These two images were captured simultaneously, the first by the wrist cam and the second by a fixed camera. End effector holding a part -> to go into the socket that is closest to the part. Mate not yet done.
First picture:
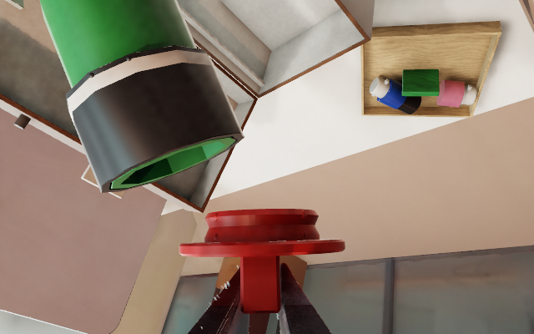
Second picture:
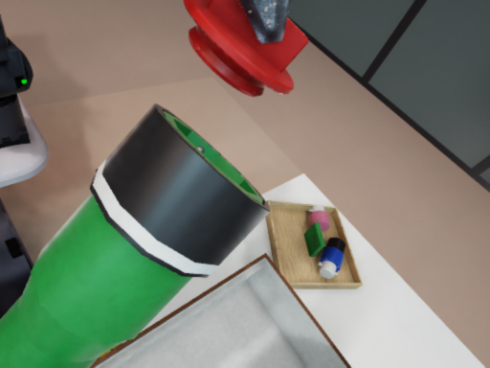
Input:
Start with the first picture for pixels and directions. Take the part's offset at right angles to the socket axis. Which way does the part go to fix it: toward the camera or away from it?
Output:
Away from the camera, 20.5 mm.
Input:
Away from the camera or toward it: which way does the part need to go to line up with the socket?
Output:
away
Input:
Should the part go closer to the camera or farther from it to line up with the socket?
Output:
Farther
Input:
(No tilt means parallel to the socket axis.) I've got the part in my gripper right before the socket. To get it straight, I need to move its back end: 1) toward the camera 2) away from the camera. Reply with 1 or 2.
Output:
2
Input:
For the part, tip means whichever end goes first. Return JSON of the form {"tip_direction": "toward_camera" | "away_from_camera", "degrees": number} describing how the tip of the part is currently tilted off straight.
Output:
{"tip_direction": "away_from_camera", "degrees": 5}
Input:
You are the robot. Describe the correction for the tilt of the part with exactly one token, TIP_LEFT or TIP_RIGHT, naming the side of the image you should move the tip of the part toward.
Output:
TIP_LEFT
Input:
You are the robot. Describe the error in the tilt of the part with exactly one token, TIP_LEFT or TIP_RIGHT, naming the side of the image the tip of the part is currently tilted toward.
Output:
TIP_RIGHT
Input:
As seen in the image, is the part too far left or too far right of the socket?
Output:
Too far right
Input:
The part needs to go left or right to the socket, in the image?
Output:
Left
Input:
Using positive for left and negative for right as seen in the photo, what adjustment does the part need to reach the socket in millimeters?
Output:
+23.2 mm
